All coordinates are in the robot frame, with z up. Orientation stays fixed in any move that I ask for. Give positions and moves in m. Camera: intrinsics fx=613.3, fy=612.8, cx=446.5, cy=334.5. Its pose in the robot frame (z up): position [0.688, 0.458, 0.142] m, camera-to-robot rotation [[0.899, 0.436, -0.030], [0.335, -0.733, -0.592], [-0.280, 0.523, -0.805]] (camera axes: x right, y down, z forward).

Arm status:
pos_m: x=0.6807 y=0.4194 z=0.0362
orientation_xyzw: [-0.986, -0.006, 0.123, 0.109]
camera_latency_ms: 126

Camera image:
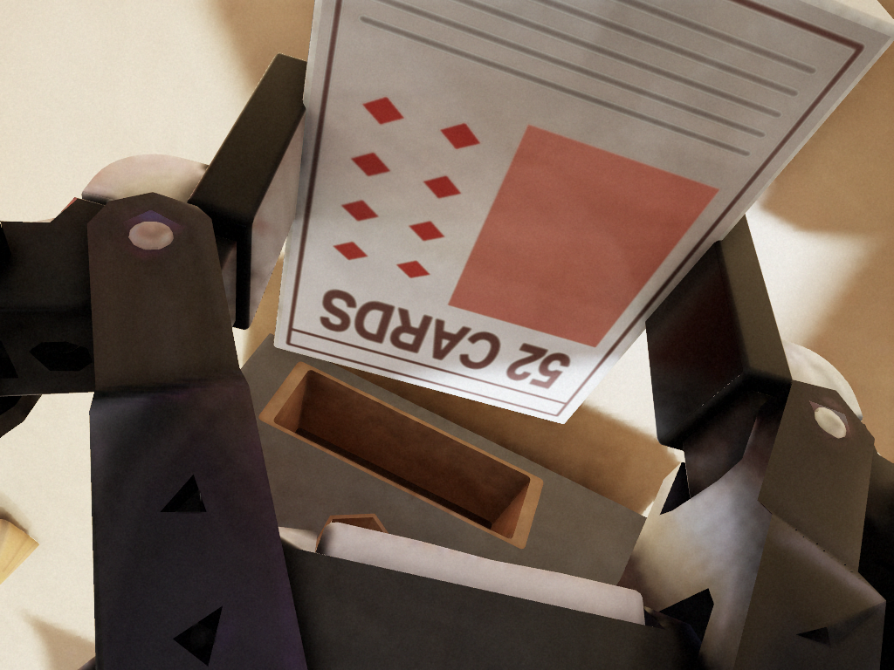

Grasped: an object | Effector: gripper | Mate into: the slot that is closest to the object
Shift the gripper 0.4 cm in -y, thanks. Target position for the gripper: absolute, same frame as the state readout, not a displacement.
x=0.6807 y=0.4154 z=0.0362
